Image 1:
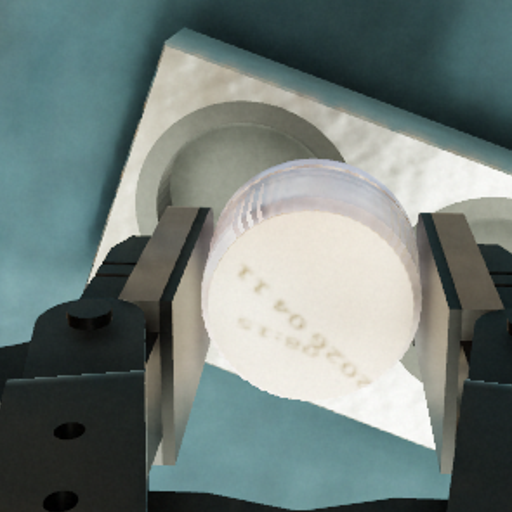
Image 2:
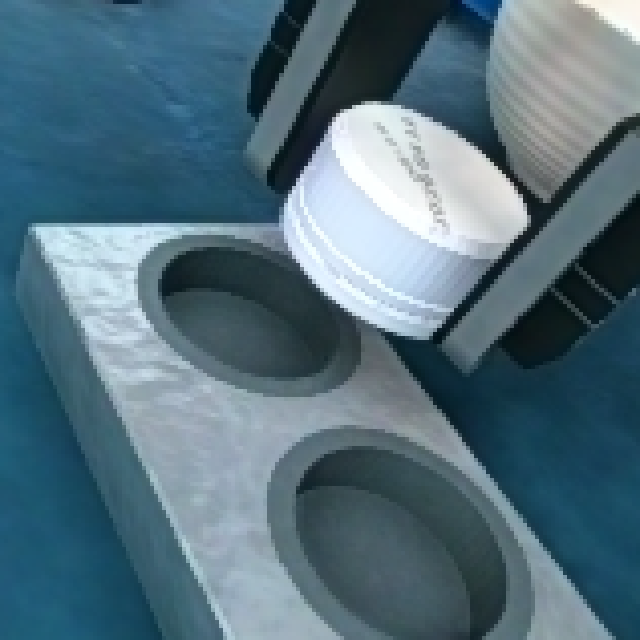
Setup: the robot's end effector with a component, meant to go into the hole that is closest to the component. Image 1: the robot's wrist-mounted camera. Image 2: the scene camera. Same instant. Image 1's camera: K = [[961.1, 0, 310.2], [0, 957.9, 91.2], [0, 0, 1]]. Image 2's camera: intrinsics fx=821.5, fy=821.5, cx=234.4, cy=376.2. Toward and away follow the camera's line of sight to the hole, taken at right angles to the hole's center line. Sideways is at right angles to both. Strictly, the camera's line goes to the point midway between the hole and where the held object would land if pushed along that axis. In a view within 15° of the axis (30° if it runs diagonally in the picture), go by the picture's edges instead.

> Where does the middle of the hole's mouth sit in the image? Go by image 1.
(245, 210)
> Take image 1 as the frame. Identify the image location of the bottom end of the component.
(314, 256)
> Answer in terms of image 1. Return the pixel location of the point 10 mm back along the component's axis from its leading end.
(313, 282)
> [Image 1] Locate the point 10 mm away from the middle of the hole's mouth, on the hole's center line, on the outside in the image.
(236, 231)
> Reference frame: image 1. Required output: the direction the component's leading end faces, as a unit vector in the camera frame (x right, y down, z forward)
[0.02, -0.22, 0.98]
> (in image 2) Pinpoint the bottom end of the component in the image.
(377, 259)
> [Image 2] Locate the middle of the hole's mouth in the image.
(252, 308)
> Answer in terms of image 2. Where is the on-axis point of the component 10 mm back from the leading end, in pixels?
(413, 209)
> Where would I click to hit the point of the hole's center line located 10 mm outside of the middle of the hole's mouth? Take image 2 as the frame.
(273, 264)
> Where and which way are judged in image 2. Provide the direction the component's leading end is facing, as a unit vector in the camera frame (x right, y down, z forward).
[-0.41, 0.63, 0.66]
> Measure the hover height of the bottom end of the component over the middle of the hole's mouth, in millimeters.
22.4
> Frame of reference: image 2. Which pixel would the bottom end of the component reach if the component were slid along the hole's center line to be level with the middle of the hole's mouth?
(318, 361)
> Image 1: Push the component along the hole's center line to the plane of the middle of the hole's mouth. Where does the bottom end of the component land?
(326, 207)
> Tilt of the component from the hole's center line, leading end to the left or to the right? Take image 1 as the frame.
left
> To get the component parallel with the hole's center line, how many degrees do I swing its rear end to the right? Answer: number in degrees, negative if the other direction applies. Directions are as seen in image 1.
-4.4
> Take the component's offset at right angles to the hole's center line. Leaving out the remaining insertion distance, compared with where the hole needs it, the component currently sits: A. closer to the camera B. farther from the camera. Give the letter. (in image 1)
A
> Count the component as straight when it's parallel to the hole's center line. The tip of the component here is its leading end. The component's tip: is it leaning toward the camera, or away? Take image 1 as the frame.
away
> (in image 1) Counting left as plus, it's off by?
-13.7 mm
